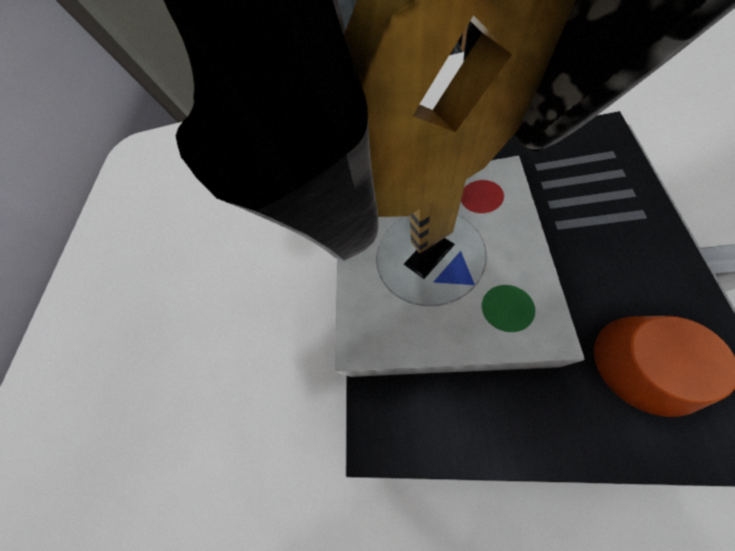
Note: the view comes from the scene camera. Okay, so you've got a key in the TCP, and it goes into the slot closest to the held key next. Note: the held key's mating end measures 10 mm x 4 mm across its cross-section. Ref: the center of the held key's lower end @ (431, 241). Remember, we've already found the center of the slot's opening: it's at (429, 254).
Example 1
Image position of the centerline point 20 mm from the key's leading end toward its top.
(436, 196)
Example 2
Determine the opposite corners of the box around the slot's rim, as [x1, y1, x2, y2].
[406, 233, 451, 276]
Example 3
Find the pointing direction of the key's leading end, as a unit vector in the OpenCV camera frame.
[0.16, 0.32, 0.93]
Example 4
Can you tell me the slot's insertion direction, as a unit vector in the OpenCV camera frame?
[0.22, 0.40, 0.89]
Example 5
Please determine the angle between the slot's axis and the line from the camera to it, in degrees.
27
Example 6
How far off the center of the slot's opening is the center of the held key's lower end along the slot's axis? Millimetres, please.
7.4 mm
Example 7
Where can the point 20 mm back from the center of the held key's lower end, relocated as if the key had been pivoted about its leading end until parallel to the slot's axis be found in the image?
(429, 189)
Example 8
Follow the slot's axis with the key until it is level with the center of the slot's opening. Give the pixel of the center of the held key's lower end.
(432, 255)
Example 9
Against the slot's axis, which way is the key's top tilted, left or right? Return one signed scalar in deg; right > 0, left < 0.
3
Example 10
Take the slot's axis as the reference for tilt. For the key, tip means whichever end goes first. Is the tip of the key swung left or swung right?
It's swung left.
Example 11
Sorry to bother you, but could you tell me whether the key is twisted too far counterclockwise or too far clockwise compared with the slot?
Clockwise
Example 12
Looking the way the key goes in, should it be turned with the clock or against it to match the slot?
Against it
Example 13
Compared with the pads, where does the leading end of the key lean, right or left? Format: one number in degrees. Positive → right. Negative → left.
4
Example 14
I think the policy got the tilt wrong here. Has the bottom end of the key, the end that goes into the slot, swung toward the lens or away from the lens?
away
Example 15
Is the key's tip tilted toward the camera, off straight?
No.
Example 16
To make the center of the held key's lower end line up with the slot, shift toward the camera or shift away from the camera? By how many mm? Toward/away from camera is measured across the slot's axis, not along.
0.3 mm away
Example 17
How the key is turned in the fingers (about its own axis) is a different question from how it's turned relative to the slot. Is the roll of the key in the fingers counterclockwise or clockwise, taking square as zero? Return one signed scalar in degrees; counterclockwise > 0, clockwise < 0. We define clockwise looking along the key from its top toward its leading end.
3
